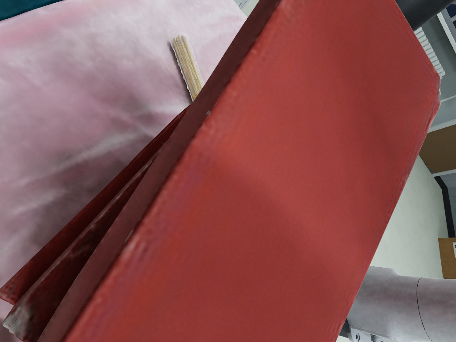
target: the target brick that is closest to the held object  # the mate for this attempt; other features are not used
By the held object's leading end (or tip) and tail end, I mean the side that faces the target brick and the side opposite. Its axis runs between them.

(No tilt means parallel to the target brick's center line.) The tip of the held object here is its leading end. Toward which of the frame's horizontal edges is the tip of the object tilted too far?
Toward the top edge

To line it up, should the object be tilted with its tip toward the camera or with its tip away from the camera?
Tilt it 16° with its tip toward the camera.

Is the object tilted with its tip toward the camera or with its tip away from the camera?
It's tilted 16° with its tip away from the camera.

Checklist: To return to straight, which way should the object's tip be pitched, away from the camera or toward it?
The tip should be pitched 16° toward the camera.

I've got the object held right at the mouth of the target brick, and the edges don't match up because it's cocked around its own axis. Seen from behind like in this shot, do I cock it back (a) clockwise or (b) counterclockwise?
a

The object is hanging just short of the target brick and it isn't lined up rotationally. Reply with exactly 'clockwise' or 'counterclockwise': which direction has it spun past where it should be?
counterclockwise
